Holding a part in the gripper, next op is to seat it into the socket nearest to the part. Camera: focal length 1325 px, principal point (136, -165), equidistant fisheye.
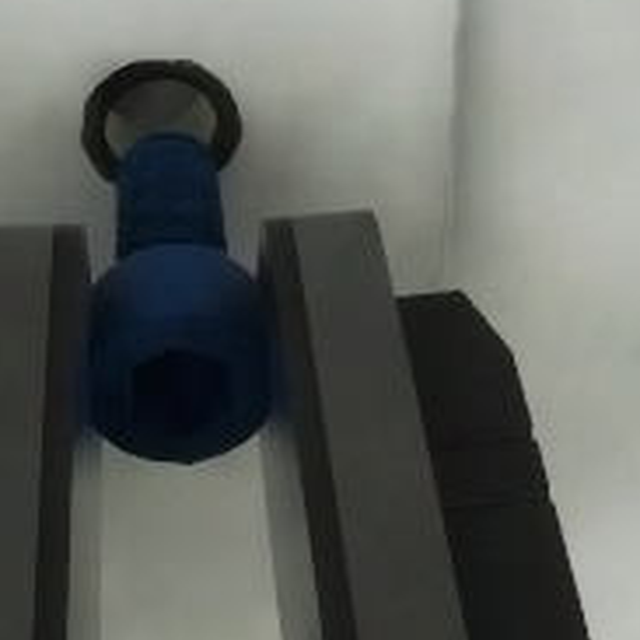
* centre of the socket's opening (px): (161, 129)
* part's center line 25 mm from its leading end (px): (178, 365)
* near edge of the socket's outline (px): (152, 80)
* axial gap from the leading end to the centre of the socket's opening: 2.2 mm
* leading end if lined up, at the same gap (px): (163, 142)
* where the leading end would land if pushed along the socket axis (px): (164, 158)
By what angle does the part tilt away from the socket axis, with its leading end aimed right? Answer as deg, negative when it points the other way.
4
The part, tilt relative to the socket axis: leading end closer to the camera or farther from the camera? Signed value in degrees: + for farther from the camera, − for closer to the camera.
1
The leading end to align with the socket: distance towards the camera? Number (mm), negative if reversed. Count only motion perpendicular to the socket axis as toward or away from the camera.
2.8
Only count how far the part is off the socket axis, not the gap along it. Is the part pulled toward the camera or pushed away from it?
pushed
